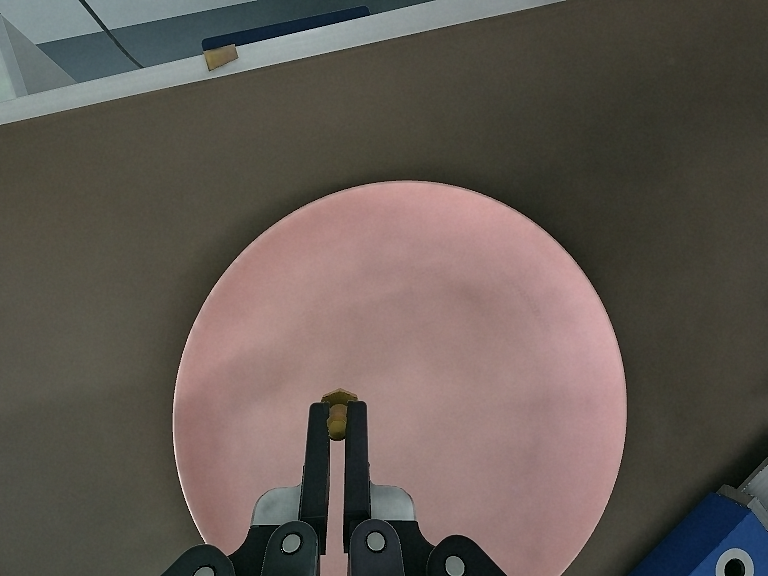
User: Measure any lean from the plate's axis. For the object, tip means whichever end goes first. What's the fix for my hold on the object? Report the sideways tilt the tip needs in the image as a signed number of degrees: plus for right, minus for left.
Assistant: -3°
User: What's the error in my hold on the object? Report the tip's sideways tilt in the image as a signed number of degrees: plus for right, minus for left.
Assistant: 3°
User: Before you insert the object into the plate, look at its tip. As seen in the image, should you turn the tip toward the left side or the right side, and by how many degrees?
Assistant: The left side, 3 degrees
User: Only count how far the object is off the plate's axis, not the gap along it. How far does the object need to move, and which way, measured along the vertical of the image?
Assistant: 4.5 mm toward the bottom
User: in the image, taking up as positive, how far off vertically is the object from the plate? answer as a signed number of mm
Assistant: +4.5 mm
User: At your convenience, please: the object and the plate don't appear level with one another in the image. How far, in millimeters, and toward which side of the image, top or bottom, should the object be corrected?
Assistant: Toward the bottom, 4.5 mm
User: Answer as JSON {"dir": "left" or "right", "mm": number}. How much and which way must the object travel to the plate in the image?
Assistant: {"dir": "right", "mm": 34.4}
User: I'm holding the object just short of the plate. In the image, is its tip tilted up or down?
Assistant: Down
